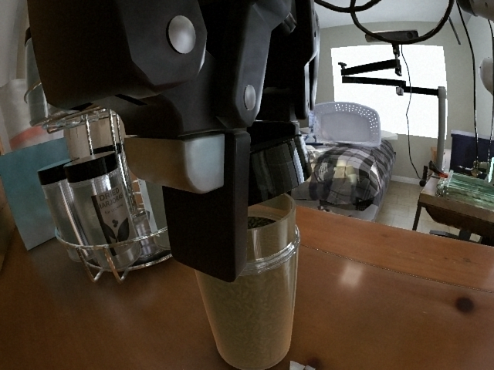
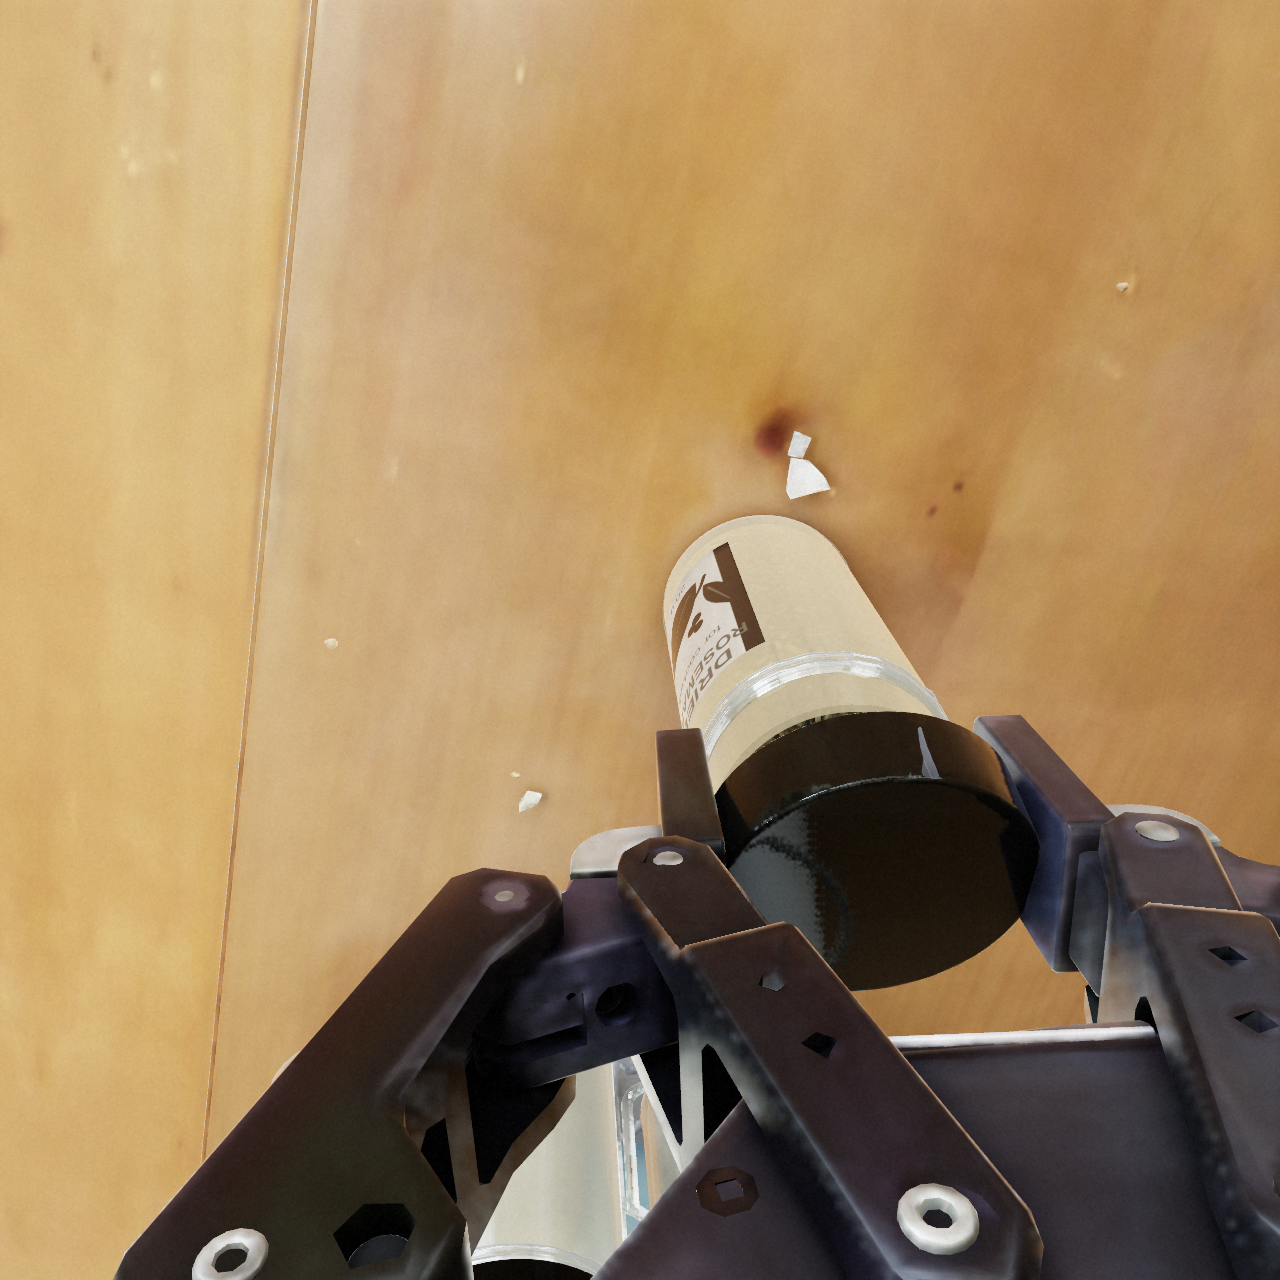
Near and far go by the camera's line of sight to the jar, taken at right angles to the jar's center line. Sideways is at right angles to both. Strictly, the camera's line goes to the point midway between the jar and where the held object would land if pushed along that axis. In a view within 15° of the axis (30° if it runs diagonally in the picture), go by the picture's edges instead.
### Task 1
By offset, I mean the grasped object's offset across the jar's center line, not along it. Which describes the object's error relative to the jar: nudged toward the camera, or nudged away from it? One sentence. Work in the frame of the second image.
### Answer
It's nudged toward the camera.
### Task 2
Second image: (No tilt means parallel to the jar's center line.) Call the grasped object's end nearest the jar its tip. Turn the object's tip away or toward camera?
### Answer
away
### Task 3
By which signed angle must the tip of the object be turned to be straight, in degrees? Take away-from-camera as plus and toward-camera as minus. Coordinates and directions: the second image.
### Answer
+14°
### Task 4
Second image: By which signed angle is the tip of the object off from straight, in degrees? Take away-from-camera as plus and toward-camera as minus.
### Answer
-14°
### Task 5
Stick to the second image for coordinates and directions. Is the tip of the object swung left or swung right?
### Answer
It's swung right.
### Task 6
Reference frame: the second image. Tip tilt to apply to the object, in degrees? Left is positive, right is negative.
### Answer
+5°
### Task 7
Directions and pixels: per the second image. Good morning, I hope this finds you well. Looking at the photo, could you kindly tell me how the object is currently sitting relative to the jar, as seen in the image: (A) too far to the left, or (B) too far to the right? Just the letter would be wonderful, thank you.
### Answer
B
